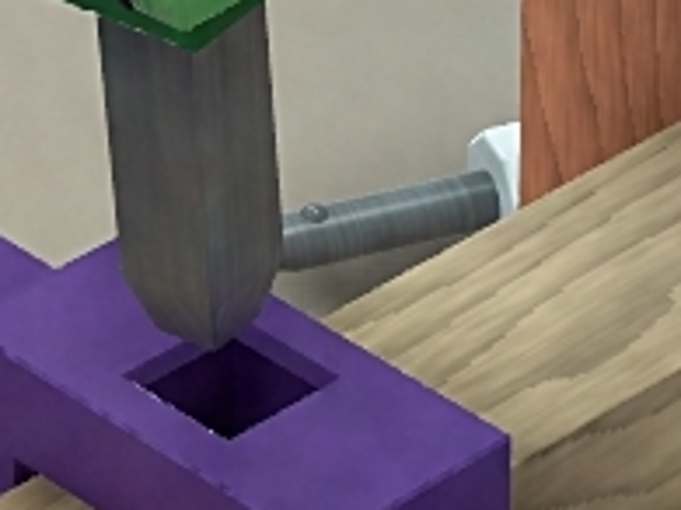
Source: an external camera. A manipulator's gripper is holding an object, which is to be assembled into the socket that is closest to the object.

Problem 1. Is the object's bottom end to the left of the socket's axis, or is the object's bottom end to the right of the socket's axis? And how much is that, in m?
Left, 0.0015 m
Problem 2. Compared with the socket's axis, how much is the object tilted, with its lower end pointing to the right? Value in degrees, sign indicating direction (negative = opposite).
3
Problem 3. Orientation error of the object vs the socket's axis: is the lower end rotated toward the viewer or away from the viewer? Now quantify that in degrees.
Away, 2°
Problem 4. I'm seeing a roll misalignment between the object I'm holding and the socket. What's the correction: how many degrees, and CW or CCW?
9° CW
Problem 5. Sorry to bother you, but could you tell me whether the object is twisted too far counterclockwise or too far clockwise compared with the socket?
Counterclockwise
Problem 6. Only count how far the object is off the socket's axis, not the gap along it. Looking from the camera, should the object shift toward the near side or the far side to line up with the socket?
Far side
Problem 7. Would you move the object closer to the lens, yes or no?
No
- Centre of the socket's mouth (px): (231, 376)
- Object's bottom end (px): (208, 323)
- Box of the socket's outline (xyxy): [132, 320, 328, 434]
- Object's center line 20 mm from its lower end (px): (186, 76)
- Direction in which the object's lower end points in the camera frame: [0.03, 0.80, 0.60]
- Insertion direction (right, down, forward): [-0.02, 0.82, 0.58]
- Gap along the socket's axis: 0.0055 m
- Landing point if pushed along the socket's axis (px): (209, 390)
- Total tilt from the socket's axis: 3°
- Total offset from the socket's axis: 0.0021 m
